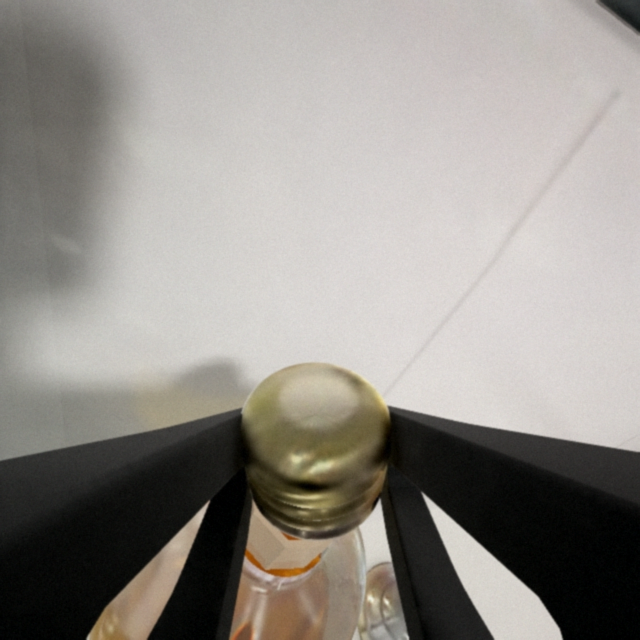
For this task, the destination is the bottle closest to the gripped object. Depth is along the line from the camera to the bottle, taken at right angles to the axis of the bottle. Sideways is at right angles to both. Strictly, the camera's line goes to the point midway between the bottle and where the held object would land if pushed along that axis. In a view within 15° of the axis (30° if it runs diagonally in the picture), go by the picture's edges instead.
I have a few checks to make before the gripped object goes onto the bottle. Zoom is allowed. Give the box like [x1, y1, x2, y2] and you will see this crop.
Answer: [190, 390, 420, 620]
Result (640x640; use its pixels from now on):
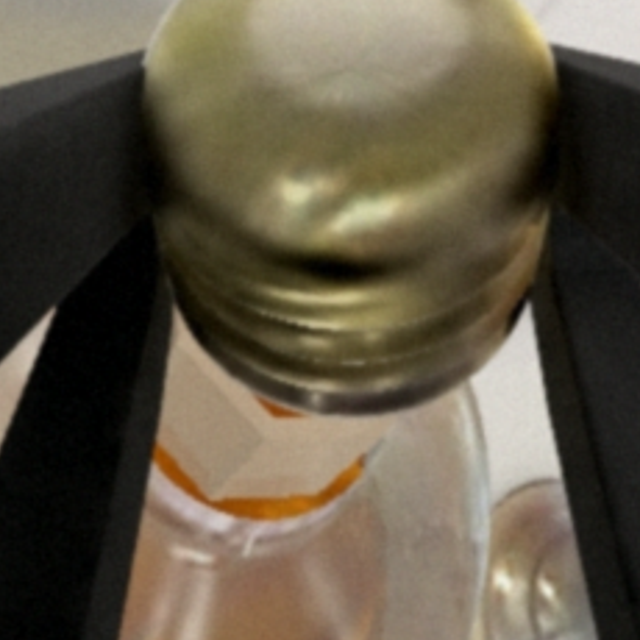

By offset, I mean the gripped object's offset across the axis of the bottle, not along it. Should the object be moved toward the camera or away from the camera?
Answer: toward the camera

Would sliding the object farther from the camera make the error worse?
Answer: Yes

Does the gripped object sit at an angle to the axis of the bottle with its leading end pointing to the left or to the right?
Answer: Right

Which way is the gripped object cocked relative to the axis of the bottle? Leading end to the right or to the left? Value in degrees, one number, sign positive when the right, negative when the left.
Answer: 16

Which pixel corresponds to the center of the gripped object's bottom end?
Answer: (351, 213)

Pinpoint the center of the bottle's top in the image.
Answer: (313, 284)

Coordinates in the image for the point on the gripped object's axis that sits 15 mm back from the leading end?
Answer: (356, 102)

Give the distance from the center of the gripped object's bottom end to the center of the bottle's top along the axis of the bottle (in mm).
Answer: 8 mm

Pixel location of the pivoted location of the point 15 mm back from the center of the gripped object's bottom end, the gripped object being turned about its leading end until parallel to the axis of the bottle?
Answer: (431, 111)

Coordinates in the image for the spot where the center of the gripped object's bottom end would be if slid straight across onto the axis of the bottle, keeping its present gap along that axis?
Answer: (347, 242)

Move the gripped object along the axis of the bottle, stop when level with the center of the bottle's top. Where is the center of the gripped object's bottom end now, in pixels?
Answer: (317, 257)

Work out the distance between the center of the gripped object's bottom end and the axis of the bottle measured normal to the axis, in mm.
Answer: 2 mm
